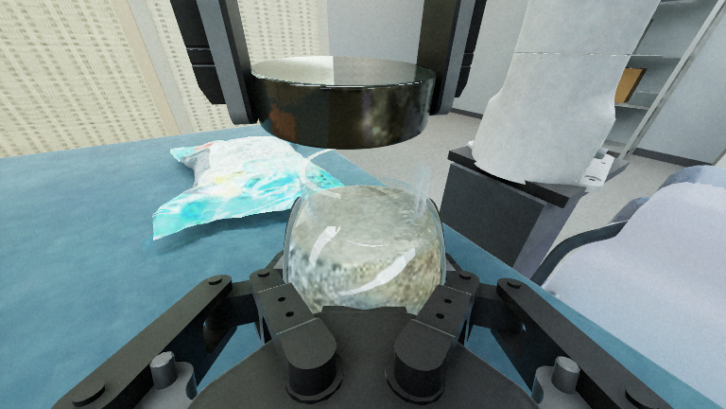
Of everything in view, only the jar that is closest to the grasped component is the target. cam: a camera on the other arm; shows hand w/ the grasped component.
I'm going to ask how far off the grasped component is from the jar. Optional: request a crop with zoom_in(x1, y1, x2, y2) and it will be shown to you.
zoom_in(190, 10, 460, 280)
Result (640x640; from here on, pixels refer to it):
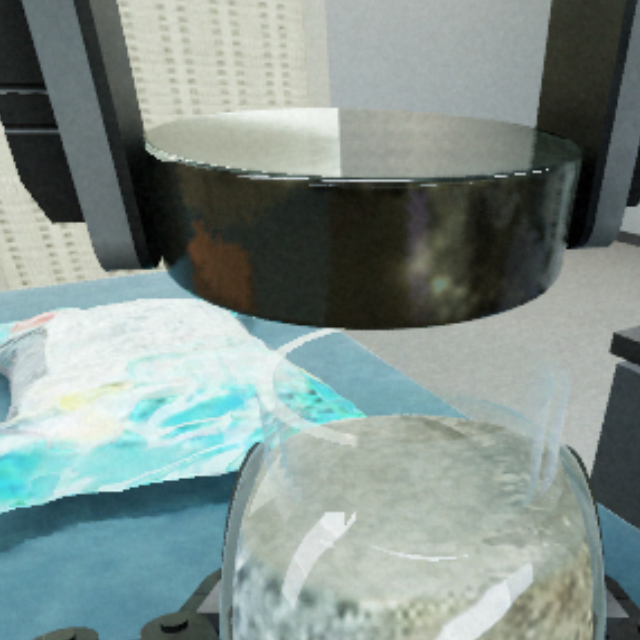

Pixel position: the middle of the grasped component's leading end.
[367, 250]

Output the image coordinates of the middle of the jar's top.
[413, 370]

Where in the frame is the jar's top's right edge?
[566, 370]

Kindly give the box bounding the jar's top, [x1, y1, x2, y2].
[256, 318, 567, 452]

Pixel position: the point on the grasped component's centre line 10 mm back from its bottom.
[366, 186]

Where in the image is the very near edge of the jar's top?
[419, 453]

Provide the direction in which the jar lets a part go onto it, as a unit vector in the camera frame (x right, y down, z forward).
[-0.02, 0.84, 0.55]

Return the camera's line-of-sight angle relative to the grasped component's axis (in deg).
73

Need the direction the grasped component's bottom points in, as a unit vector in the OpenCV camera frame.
[-0.03, 0.79, 0.61]

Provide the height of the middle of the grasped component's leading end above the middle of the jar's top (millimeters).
23

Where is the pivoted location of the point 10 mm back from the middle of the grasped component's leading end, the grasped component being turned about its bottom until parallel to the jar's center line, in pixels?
[366, 185]

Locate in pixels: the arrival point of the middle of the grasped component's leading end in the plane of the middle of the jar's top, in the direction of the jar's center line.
[370, 373]

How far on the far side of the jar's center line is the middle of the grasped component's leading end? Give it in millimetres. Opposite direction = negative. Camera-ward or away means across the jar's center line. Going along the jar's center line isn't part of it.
-1

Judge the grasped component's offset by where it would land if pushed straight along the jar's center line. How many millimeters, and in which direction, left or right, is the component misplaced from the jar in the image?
8 mm, left

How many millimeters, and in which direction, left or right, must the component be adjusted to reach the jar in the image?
8 mm, right

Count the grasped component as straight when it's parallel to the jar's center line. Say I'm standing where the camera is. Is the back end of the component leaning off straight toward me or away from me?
Toward

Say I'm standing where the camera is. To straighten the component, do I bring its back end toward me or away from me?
Away
